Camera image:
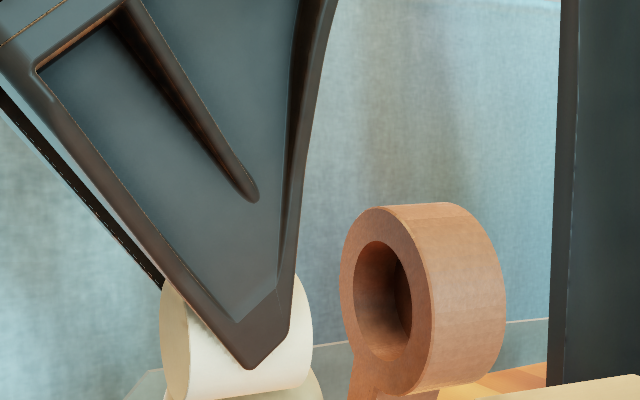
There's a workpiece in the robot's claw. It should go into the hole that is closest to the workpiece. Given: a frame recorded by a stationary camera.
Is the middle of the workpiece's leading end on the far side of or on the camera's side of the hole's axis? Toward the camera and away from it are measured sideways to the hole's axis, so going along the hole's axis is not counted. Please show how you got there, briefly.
Leading end at (289, 326), hole at (380, 300)
Gap along the axis ≈ 32.2 mm
Pushed straight in, it lands at (404, 311)
Its miss has a component of 22.5 px towards the camera
Scale that way ≈ 1.86 px/mm
Offset = 22.5 / 1.86 = 12.1 mm
So: Camera's side

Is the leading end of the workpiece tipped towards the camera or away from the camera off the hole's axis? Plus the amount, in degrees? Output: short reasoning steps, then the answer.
If it were straight, the workpiece would be seen about 68° from end-on
It's seen about 68° from end-on
Its tail end leans 68 - 68 = 0°
So: 0 degrees

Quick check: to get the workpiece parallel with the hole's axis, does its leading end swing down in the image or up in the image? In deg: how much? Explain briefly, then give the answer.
Leading end at (289, 326)
20 mm back along its center line: (208, 335)
If it were straight, that would be at (208, 336)
The difference has a component of 1.7 px up in the image
At about 4.42 px/mm, that's 1.7 / 4.42 = 0.4 mm
Its tail end leans asin(0.4 / 20) = 1° that way, so its leading end points down in the image
So: Up, 1 degree

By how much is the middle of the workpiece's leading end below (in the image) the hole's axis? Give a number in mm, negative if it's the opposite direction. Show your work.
Leading end at (289, 326), hole at (380, 300)
Gap along the axis ≈ 32.2 mm
Pushed straight in, it lands at (404, 311)
Its miss has a component of 13.5 px down in the image
Scale that way ≈ 3.81 px/mm
Offset = 13.5 / 3.81 = 3.5 mm
So: 3.5
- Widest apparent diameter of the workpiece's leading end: 121 px
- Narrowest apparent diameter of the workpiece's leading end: 44 px
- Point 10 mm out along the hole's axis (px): (347, 304)
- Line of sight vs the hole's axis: 61 degrees
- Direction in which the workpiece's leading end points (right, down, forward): [0.91, -0.03, 0.41]
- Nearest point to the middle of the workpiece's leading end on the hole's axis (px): (270, 314)
